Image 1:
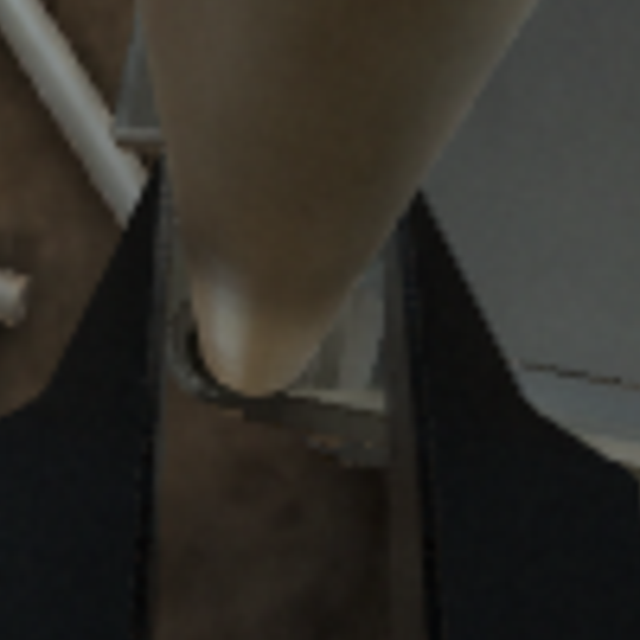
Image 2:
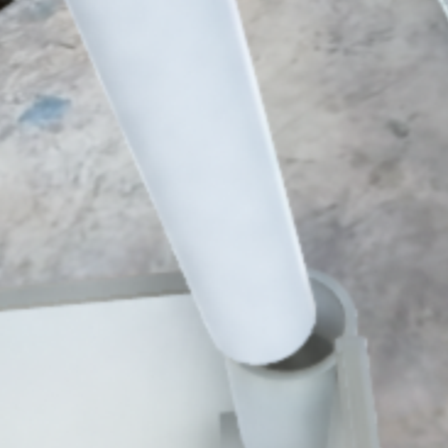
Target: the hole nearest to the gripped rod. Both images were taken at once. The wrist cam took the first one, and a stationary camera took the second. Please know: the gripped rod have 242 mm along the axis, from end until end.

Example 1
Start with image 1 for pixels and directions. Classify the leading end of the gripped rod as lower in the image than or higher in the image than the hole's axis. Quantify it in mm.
0.4 mm lower

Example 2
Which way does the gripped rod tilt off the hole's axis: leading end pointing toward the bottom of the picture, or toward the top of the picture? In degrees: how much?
0°
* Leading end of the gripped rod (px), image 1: x=256, y=337
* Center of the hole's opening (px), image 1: x=232, y=335
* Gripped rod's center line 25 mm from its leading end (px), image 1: x=259, y=321
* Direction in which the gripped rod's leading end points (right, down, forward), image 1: [0.05, 0.14, 0.99]
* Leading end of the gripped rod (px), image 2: x=262, y=317
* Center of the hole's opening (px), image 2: x=287, y=321
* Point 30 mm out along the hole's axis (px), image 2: x=272, y=178
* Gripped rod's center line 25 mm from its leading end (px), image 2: x=223, y=205
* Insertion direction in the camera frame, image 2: [0.06, 0.56, 0.83]
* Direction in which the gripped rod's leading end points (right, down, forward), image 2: [0.15, 0.53, 0.83]
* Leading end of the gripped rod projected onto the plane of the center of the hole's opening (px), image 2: x=263, y=325
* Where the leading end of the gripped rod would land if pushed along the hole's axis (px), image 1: x=258, y=338

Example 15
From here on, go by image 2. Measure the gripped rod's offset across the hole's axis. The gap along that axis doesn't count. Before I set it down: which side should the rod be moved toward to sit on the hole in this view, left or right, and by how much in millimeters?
Right, 3.3 millimeters

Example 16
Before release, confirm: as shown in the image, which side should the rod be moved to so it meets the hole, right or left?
Right
